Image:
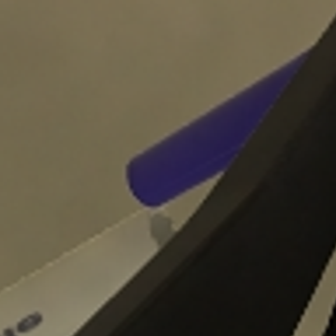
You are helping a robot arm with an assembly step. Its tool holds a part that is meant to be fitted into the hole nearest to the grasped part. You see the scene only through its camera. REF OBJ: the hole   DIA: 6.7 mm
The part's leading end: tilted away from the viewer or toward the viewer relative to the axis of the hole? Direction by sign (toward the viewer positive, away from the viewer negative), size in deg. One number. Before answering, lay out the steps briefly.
If it were straight, the part would be seen about 70° from end-on
It's seen about 44° from end-on
Its rear end leans 70 - 44 = 26° toward the viewer, so its leading end points away from the viewer
Answer: -26

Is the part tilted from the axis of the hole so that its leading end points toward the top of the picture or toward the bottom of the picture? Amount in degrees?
Up, 1°

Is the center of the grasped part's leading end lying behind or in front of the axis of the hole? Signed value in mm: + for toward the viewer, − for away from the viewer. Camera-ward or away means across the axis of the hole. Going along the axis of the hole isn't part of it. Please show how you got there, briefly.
Leading end at (148, 179), hole at (166, 238)
Gap along the axis ≈ 3.8 mm
Pushed straight in, it lands at (119, 196)
Its miss has a component of 22.9 px toward the viewer
Scale that way ≈ 3.35 px/mm
Offset = 22.9 / 3.35 = 6.8 mm
Answer: 6.8

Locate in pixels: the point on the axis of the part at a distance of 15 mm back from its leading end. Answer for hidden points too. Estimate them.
(239, 127)

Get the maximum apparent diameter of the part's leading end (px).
57 px

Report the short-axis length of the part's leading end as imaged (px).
41 px

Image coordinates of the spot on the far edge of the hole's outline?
(175, 232)

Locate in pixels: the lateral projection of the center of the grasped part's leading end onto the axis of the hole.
(195, 222)

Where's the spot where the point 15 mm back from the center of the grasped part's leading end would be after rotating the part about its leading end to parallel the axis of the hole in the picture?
(266, 110)
